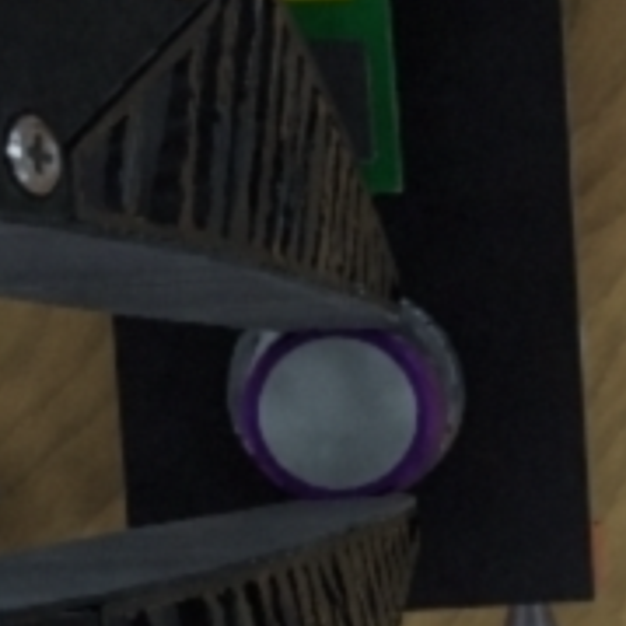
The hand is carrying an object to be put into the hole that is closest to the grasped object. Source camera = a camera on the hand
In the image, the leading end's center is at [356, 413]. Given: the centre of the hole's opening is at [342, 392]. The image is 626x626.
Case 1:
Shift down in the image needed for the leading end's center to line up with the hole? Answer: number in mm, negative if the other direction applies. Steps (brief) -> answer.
Leading end at [356, 413], hole at [342, 392]
Gap along the axis ≈ 6.8 mm
Pushed straight in, it lands at [369, 412]
Its miss has a component of 20.2 px down in the image
Scale that way ≈ 9.59 px/mm
Offset = 20.2 / 9.59 = 2.1 mm
So: -2.1
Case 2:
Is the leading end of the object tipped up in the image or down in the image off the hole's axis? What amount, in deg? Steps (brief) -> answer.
Leading end at [356, 413]
10 mm back along its center line: [338, 413]
If it were straight, that would be at [337, 415]
The difference has a component of 2.4 px up in the image
At about 10.38 px/mm, that's 2.4 / 10.38 = 0.2 mm
Its back end leans asin(0.2 / 10) = 1° that way, so its leading end points down in the image
So: down, 1°
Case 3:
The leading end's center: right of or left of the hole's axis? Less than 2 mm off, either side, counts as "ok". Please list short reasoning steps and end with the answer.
Leading end at [356, 413], hole at [342, 392]
Gap along the axis ≈ 6.8 mm
Pushed straight in, it lands at [369, 412]
Its miss has a component of 26.1 px right
Scale that way ≈ 9.98 px/mm
Offset = 26.1 / 9.98 = 2.6 mm
So: right
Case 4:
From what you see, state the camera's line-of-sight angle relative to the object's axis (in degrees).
10°
